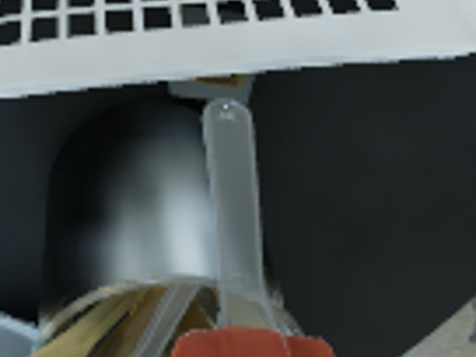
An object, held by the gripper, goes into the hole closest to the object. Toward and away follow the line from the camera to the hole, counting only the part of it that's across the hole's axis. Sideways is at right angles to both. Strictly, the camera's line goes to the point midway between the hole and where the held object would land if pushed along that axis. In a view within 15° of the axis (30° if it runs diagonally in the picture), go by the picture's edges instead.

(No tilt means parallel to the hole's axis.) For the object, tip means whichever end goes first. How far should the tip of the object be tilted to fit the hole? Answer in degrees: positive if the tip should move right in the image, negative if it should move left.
-3.7°
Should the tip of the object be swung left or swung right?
It should be swung left.
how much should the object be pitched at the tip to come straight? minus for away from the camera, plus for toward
+5.5°
